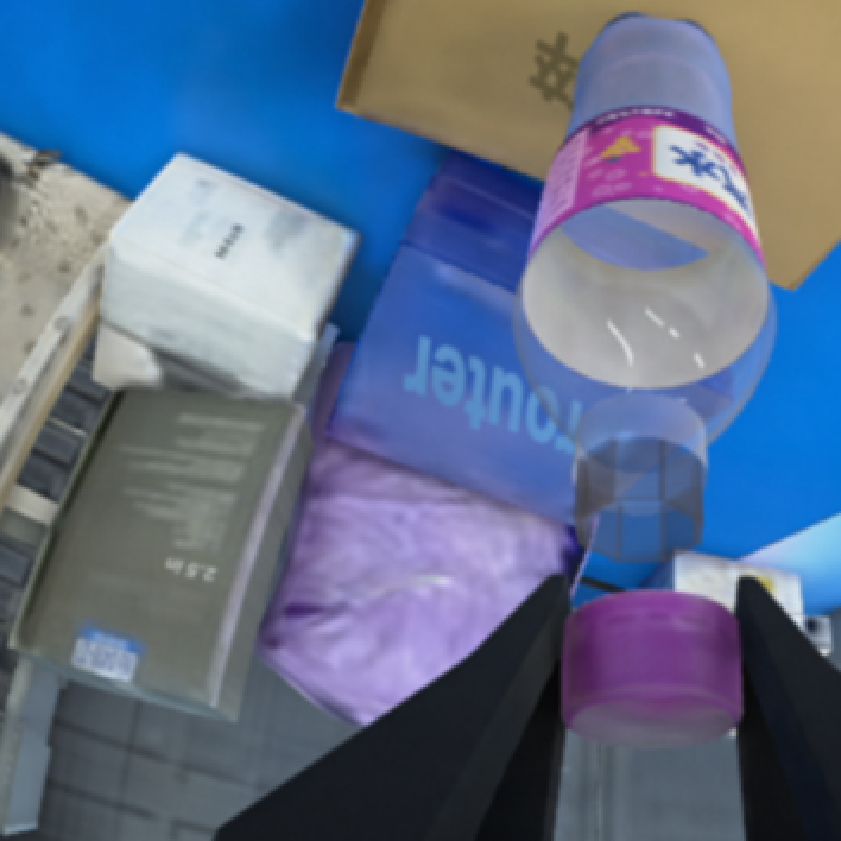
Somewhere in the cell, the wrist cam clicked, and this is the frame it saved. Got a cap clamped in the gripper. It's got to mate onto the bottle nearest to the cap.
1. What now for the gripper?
Tilt the cap's rear end 4 degrees away from the camera, pivoting on its leading end. Move the cap 2 mm left and 2 mm towards the camera. Then guide it straight on.
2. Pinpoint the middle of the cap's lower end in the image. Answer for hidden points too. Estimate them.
(651, 631)
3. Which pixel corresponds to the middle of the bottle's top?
(638, 532)
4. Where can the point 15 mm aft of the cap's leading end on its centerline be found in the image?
(652, 714)
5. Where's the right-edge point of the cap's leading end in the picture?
(738, 631)
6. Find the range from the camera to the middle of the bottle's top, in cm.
12.3 cm
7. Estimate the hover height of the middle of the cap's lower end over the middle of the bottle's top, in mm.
19 mm
